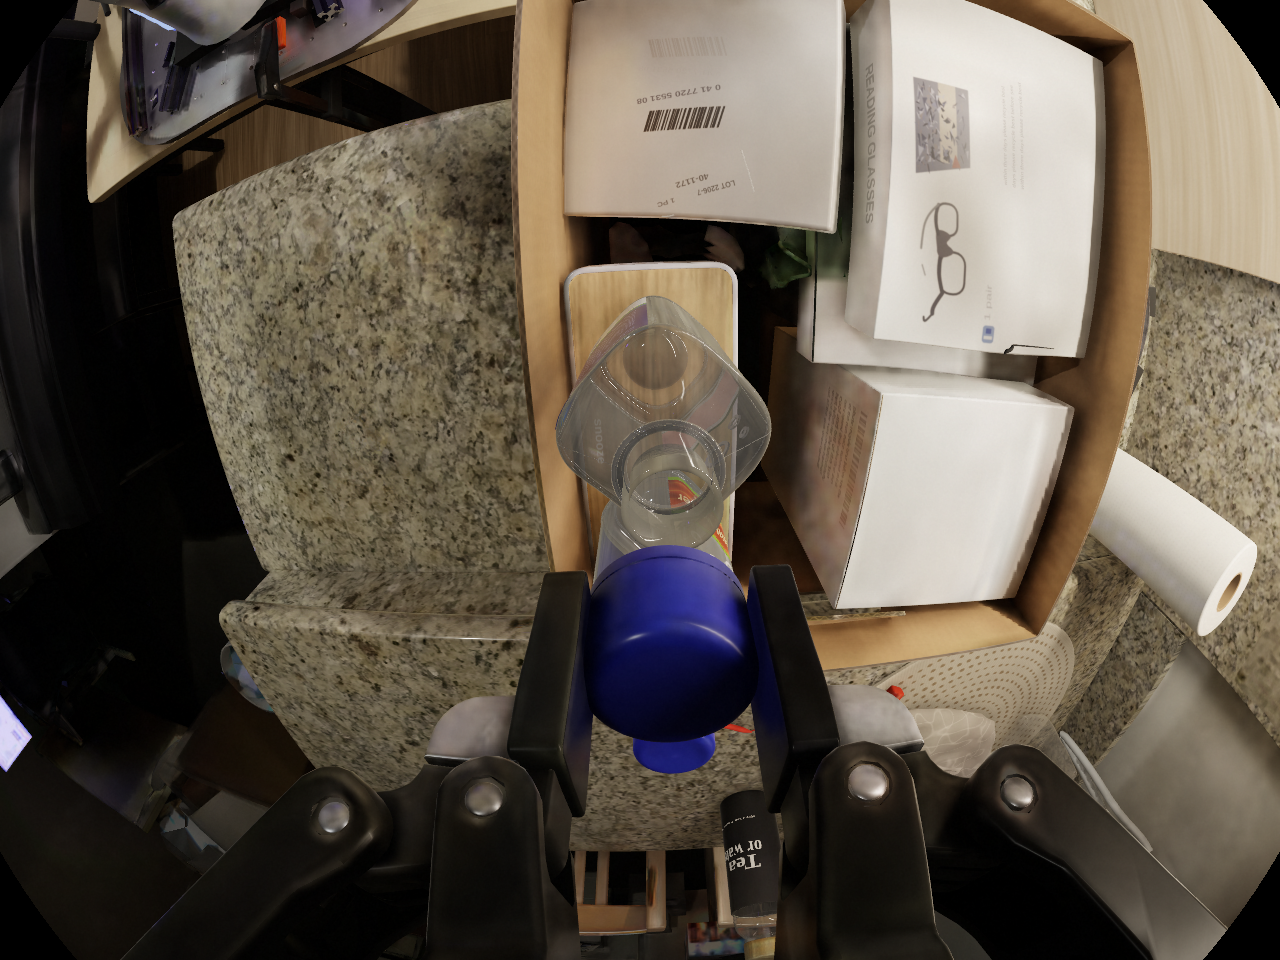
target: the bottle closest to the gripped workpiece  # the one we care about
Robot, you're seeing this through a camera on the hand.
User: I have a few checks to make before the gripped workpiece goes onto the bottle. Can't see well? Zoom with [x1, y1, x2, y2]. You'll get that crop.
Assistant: [430, 390, 860, 820]
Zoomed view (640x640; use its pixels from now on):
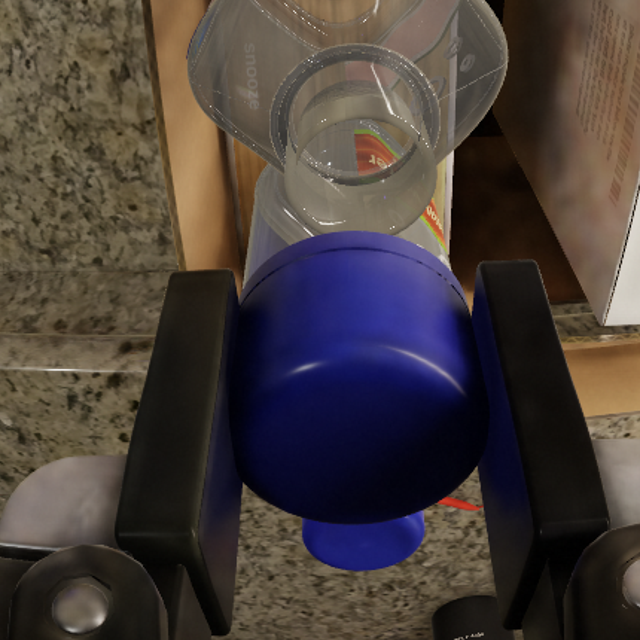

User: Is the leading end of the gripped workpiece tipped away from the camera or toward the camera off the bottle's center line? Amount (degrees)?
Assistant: Away, 1.6°

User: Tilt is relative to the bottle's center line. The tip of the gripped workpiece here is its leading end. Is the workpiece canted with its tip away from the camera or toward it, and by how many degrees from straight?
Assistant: Tip away from the camera, 1.6°

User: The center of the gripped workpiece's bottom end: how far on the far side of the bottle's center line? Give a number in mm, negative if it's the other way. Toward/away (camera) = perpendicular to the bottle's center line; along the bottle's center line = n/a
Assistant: 4

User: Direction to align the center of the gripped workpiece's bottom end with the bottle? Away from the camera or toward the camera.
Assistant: Toward
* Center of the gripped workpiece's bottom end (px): (351, 329)
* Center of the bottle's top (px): (361, 179)
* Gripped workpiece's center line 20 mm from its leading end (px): (355, 441)
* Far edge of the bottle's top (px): (366, 243)
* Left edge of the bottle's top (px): (284, 185)
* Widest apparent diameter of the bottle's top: 154 px
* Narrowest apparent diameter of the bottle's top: 133 px
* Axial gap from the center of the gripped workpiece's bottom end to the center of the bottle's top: 33 mm
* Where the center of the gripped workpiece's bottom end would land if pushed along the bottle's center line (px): (343, 199)
